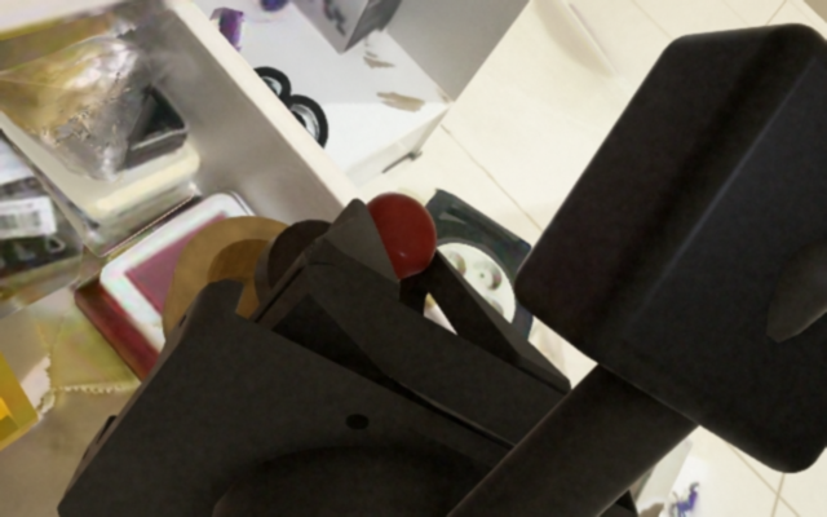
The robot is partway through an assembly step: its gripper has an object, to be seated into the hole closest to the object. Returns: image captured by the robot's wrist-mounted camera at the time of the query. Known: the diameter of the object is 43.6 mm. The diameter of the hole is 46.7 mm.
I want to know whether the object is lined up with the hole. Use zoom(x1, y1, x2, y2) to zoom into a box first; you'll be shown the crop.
zoom(110, 60, 560, 510)
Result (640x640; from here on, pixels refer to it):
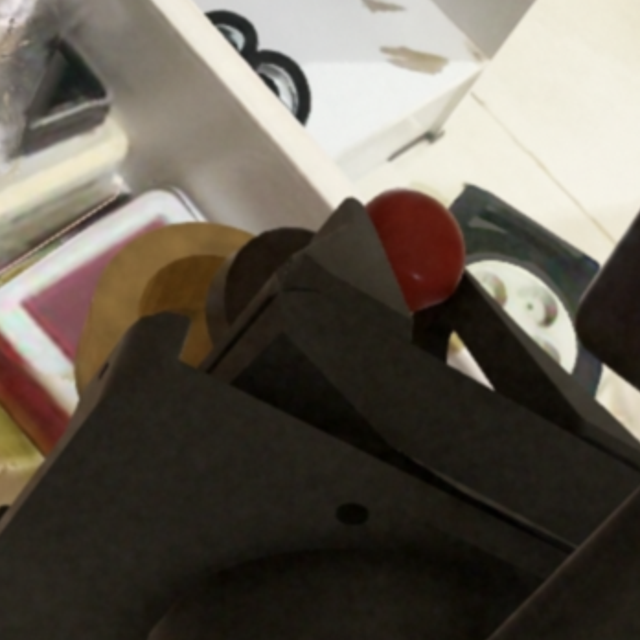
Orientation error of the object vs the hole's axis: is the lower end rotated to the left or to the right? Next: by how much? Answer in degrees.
left, 10°
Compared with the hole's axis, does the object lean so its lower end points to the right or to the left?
left
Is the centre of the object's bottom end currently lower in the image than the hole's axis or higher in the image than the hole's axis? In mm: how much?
lower, 17.7 mm
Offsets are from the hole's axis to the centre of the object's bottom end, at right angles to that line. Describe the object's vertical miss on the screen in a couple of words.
Too far down
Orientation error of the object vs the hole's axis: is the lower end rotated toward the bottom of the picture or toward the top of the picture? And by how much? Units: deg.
up, 10°
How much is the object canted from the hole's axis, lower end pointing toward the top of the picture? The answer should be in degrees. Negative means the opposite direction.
10
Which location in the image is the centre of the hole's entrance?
(216, 319)
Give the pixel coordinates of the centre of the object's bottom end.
(281, 319)
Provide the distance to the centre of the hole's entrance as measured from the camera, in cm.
28.6 cm
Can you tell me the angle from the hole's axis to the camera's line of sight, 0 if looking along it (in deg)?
31°
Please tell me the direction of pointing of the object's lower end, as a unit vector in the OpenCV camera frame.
[-0.58, 0.28, 0.77]
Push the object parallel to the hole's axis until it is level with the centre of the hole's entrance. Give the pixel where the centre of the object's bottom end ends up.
(241, 377)
